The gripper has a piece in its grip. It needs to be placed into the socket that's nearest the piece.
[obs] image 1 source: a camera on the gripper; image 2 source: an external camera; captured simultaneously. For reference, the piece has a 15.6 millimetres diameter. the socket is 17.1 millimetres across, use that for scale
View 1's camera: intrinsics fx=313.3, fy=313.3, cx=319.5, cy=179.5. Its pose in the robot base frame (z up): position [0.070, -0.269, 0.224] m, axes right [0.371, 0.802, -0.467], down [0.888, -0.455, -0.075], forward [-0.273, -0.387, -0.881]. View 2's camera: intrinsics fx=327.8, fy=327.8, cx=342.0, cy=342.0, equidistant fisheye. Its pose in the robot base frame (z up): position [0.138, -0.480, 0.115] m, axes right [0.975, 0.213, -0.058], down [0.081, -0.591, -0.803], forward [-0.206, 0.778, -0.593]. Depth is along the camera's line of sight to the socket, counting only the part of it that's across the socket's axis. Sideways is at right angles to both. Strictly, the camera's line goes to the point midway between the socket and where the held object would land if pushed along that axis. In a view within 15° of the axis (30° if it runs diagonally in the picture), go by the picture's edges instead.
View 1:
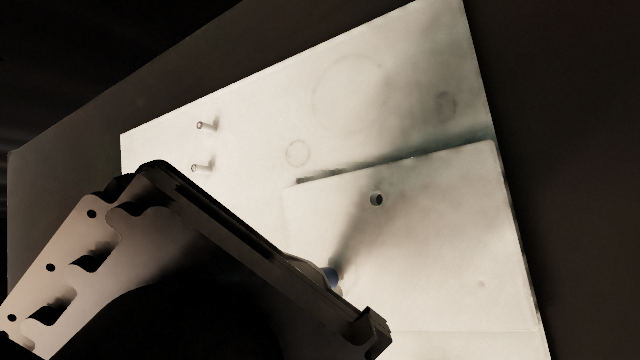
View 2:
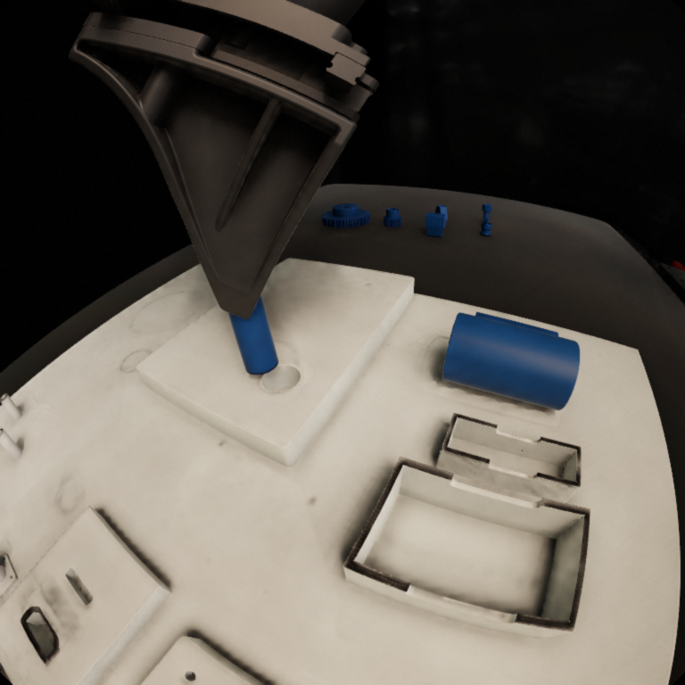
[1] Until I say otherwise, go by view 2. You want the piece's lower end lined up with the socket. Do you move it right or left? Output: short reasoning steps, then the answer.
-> Leading end at (262, 365), socket at (280, 377)
Gap along the axis ≈ 2.5 mm
Pushed straight in, it lands at (263, 370)
Its miss has a component of 15.0 px left
Scale that way ≈ 2.21 px/mm
Offset = 15.0 / 2.21 = 6.8 mm
Final answer: right

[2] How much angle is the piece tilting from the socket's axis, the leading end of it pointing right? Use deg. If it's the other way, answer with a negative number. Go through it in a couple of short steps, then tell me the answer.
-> Leading end at (262, 365)
20 mm back along its center line: (250, 326)
If it were straight, that would be at (252, 329)
The difference has a component of 1.4 px left
At about 2.35 px/mm, that's 1.4 / 2.35 = 0.6 mm
Its tail end leans asin(0.6 / 20) = 2° that way, so its leading end points right
Final answer: 2

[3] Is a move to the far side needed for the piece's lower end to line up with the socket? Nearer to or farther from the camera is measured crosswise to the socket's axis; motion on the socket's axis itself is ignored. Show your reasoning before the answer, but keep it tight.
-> View 2: leading end at (262, 365), socket at (280, 377)
View 1: leading end at (328, 278), socket at (331, 293)
Let g be the gap along the axis, d the offset away from view 2's camera, and s the offset to the right in view 2
s ≈ -6.8 mm
In view 2 it looks 7.1 mm out along the axis: 0.76 g + 0.65 d + 0.02 s = 7.1
In view 1 it looks -2.8 mm out along the axis: 0.49 g - 0.79 d - 0.36 s = -2.8
Solving: g = 2.5 mm, d = 8.2 mm
Final answer: no

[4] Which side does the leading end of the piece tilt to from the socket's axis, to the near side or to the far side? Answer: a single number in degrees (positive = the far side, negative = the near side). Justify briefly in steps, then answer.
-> If it were straight, the piece would be seen about 52° from end-on
It's seen about 61° from end-on
Its tail end leans 61 - 52 = 9° to the far side, so its leading end points to the near side
Final answer: -9
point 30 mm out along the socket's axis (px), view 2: (267, 320)
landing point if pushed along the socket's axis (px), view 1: (330, 277)

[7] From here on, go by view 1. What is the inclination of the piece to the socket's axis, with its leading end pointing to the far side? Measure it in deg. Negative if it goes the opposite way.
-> 7

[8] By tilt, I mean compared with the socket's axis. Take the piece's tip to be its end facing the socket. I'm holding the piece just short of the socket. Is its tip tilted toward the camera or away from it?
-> Away from the camera.
